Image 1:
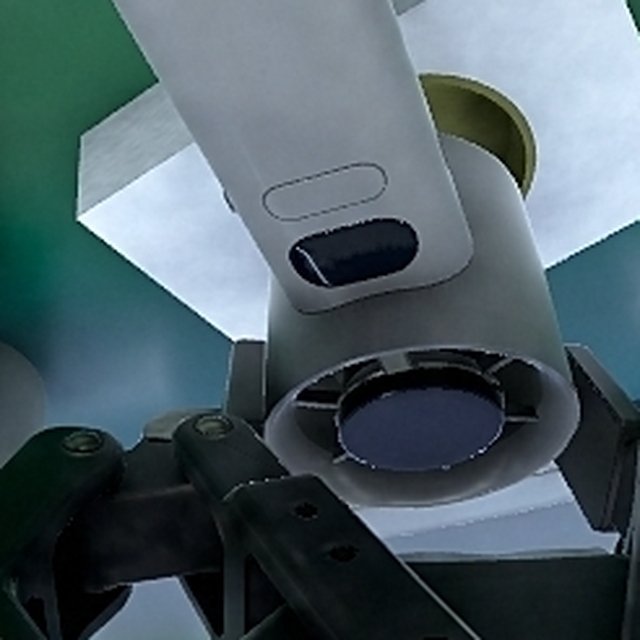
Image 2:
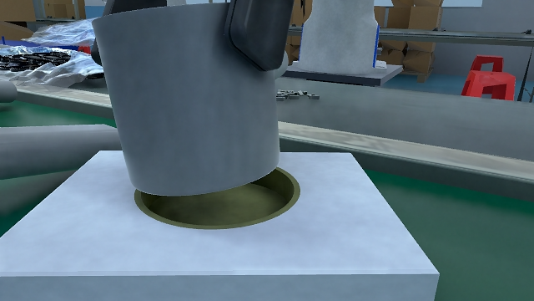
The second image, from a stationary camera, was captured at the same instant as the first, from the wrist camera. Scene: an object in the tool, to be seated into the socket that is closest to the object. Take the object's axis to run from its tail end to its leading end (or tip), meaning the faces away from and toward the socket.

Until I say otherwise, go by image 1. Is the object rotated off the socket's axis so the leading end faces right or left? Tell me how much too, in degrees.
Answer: right, 8°
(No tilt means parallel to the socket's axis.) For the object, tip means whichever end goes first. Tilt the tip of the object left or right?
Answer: Left
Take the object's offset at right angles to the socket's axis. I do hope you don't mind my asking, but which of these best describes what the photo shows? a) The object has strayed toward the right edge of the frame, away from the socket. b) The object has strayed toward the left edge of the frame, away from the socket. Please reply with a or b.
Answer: b
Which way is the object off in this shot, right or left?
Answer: It's off to the left.
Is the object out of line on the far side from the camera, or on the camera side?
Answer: On the far side from the camera, 2.0 mm.
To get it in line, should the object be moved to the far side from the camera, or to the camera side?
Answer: To the camera side, 2.0 mm.
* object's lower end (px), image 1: (398, 224)
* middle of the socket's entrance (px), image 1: (404, 188)
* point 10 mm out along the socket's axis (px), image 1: (415, 219)
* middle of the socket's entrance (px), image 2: (219, 186)
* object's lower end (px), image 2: (207, 167)
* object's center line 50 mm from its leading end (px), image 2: (186, 27)
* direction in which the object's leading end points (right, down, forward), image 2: [0.10, 0.96, 0.27]
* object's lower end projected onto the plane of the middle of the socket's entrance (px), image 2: (208, 187)
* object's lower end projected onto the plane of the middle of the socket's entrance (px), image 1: (390, 199)
